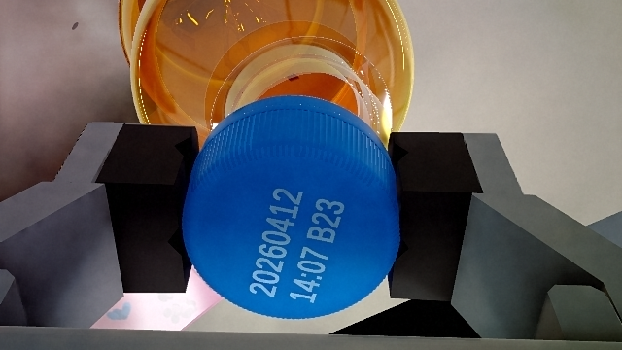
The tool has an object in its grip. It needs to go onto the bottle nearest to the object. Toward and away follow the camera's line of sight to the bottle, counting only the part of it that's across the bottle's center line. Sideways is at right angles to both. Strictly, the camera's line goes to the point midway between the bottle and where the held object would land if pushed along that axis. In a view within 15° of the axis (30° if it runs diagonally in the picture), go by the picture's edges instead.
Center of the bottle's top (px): (307, 136)
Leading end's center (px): (294, 183)
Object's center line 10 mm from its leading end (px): (291, 224)
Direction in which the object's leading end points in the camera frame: [0.02, -0.52, 0.85]
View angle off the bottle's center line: 25.2°
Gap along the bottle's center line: 16.8 mm
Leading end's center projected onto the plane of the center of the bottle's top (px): (275, 138)
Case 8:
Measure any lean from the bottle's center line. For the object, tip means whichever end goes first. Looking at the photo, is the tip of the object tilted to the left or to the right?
To the right.
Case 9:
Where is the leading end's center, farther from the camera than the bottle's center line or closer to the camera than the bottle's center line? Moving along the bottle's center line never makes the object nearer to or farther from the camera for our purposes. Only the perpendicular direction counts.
Closer
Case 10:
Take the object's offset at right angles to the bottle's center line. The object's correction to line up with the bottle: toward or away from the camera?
Away
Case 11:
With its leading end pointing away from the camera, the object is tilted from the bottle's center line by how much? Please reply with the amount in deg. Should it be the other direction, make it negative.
0.0
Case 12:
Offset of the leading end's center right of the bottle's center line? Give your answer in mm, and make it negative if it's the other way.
-4.9
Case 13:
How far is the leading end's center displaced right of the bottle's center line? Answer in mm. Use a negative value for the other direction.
-4.9
